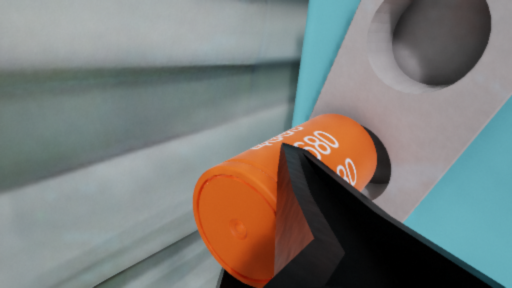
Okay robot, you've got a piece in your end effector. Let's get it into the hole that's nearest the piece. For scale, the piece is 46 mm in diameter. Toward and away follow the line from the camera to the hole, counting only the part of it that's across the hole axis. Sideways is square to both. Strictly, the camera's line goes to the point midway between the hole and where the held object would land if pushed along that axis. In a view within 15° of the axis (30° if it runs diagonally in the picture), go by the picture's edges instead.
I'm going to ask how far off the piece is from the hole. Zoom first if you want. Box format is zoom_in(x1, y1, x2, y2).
zoom_in(200, 8, 480, 288)
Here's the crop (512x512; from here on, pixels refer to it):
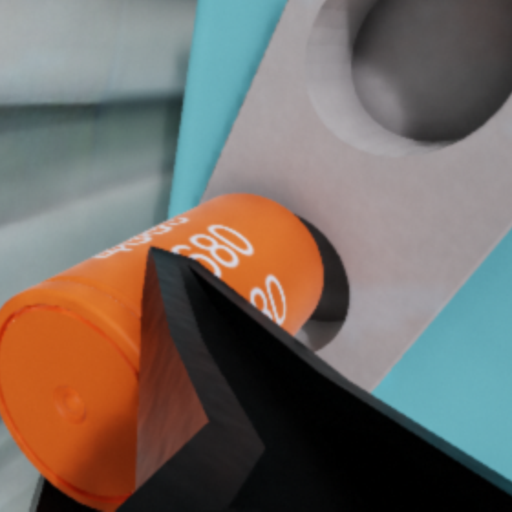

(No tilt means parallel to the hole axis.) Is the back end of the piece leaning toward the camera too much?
Yes

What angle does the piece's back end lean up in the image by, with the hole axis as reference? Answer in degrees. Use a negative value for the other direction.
-5

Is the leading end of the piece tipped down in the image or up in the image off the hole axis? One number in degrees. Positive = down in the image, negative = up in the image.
-5

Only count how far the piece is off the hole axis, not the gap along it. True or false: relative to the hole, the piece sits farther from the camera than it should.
True

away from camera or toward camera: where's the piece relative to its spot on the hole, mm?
away from camera, 1.7 mm
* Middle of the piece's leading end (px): (245, 266)
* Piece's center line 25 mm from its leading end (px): (208, 295)
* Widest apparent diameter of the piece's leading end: 155 px
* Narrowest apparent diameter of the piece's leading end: 134 px
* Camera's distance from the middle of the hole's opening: 17.2 cm
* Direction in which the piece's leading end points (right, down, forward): [0.60, -0.29, 0.75]
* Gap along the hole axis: 3.5 mm
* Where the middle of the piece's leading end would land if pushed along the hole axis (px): (251, 263)
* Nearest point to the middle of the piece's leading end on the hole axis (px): (264, 287)
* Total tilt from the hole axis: 7 degrees
